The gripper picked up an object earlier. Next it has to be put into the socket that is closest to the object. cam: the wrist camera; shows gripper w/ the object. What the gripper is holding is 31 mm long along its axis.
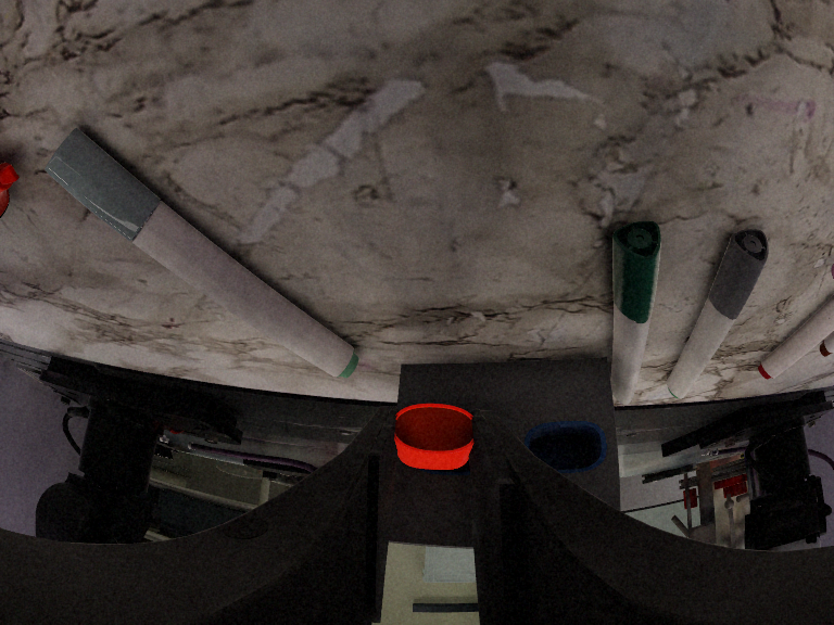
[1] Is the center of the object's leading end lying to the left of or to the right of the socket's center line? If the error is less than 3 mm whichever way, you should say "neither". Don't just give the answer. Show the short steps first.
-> Leading end at x=433, y=447, socket at x=451, y=449
Gap along the axis ≈ 3.5 mm
Pushed straight in, it lands at x=435, y=449
Its miss has a component of 16.4 px left
Scale that way ≈ 2.66 px/mm
Offset = 16.4 / 2.66 = 6.2 mm
=> Left

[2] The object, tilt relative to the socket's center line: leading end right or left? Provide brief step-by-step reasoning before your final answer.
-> Leading end at x=433, y=447
30 mm back along its center line: x=434, y=428
If it were straight, that would be at x=416, y=429
The difference has a component of 17.9 px right
At about 3.39 px/mm, that's 17.9 / 3.39 = 5.3 mm
Its rear end leans asin(5.3 / 30) = 10° that way, so its leading end points left
=> Left

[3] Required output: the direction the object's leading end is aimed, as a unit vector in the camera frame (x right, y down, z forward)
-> [0.03, 0.52, 0.85]
